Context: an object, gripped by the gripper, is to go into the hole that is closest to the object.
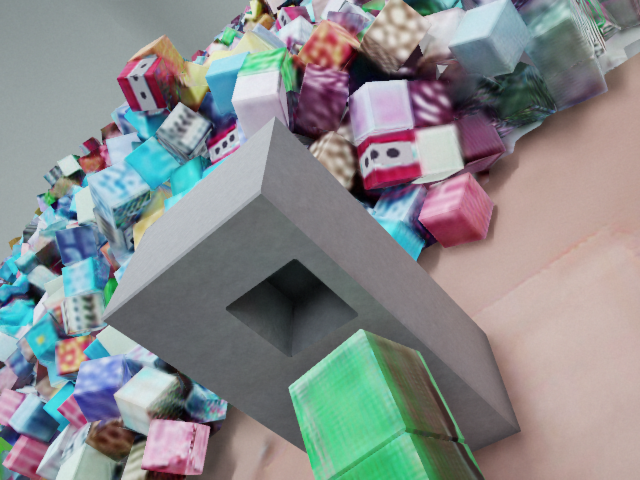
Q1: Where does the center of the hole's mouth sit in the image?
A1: (292,311)
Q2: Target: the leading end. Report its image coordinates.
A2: (355,368)
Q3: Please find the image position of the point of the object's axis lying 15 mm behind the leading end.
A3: (383,438)
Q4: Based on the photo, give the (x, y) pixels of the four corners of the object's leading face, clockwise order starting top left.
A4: (286,386), (360,326), (420,350), (350,401)
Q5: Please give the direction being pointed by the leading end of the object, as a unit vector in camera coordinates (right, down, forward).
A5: [-0.29, -0.68, 0.67]
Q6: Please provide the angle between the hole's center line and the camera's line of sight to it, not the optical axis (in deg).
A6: 43°
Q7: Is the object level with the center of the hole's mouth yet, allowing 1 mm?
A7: no
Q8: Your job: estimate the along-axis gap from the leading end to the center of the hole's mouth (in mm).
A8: 16.5 mm
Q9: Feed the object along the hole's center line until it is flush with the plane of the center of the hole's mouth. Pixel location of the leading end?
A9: (351,311)
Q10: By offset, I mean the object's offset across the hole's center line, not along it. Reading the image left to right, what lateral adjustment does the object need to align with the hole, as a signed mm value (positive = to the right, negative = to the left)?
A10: -13.4 mm
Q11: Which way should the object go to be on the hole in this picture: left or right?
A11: left
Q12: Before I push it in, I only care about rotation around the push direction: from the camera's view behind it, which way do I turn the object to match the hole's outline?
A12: Clockwise
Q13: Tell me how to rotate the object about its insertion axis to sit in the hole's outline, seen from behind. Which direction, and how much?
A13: Clockwise, 4 degrees
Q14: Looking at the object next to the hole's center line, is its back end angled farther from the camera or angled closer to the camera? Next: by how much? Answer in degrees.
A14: farther, 11°
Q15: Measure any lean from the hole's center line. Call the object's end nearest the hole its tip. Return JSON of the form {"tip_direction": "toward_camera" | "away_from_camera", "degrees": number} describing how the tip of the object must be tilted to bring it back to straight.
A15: {"tip_direction": "away_from_camera", "degrees": 11}
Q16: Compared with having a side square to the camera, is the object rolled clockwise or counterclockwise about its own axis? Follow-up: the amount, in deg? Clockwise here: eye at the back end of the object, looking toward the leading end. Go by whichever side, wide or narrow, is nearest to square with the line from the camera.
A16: counterclockwise, 30°
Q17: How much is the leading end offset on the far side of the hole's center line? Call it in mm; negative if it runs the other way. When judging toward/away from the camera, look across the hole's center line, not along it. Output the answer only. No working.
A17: -0.2
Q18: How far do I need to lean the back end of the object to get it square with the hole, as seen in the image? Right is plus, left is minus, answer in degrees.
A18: -17°
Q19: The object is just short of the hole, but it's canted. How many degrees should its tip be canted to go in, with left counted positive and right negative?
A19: -17°
